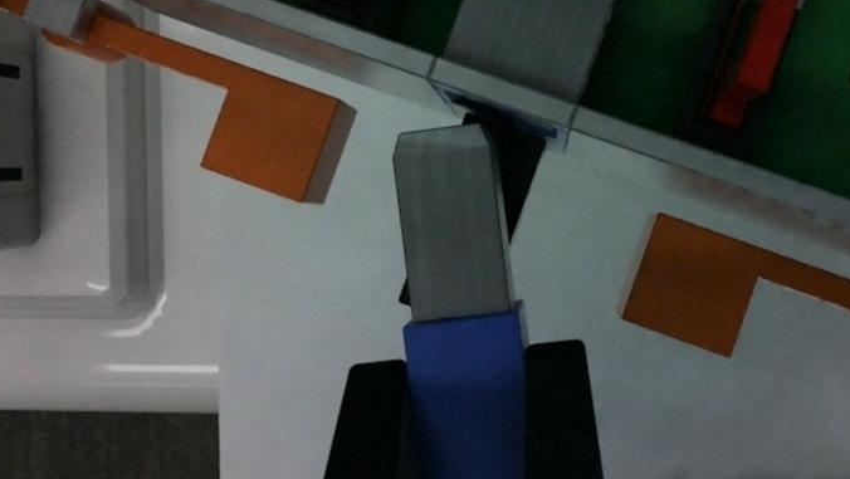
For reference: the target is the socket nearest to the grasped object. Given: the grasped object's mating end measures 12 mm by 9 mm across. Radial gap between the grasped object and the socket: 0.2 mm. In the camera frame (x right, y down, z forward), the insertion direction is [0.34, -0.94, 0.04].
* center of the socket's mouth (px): (502, 115)
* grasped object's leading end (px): (443, 129)
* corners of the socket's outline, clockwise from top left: (449, 91), (552, 128), (552, 137), (458, 103)
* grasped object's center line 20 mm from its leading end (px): (463, 288)
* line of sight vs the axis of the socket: 84°
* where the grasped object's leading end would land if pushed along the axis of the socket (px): (454, 97)
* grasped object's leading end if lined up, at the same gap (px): (491, 146)
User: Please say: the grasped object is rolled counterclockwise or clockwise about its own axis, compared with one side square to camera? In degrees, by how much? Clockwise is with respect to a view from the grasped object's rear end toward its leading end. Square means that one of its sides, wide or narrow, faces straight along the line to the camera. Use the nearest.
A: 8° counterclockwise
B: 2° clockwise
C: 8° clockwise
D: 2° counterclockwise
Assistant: A
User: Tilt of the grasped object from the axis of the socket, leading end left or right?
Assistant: left
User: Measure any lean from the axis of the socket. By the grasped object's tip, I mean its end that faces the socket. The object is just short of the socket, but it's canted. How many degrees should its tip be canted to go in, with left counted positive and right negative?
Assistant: -27°
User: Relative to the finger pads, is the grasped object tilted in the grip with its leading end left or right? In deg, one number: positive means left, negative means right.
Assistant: 0
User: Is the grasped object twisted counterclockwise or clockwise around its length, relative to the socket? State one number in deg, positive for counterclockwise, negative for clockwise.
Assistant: 1
